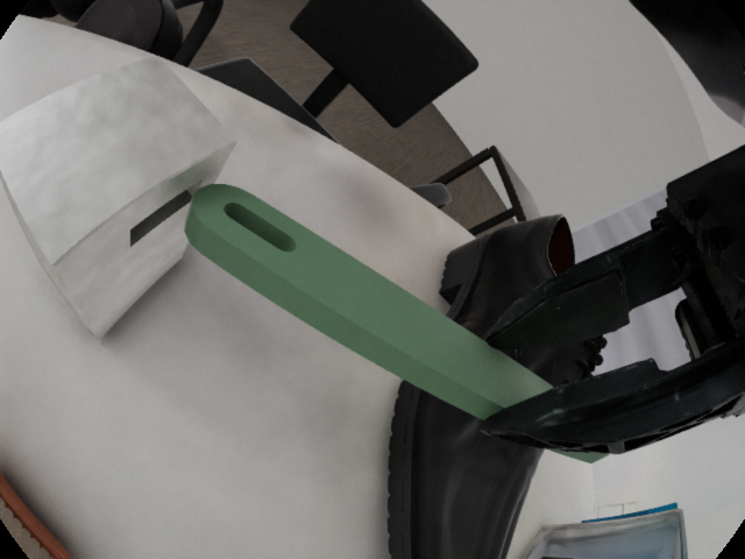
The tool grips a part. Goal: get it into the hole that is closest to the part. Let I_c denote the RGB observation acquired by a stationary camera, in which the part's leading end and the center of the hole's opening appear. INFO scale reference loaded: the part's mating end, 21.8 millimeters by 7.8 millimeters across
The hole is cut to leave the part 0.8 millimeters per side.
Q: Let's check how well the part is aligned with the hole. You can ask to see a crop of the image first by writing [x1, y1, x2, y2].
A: [60, 40, 420, 400]
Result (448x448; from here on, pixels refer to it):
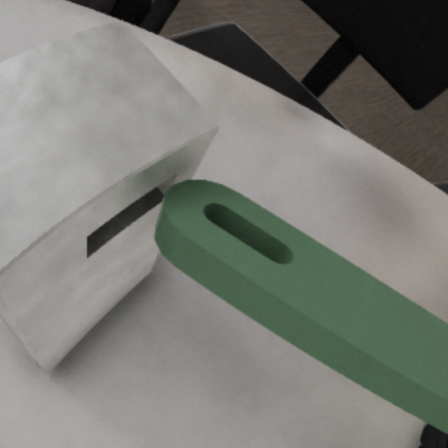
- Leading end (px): (168, 200)
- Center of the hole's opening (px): (131, 214)
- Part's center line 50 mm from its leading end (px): (378, 332)
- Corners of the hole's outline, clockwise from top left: (87, 236), (178, 173), (167, 198), (86, 259)
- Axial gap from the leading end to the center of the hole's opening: 3.5 mm
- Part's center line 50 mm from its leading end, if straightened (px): (339, 374)
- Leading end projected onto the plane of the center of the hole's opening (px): (157, 188)

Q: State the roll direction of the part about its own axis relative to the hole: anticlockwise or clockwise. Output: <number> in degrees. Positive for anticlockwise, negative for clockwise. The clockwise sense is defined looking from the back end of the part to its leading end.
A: -17

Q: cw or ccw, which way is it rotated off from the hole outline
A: cw

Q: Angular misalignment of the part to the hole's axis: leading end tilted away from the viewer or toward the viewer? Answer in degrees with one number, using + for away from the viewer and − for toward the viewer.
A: +6

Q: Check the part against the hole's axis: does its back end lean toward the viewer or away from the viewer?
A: Toward
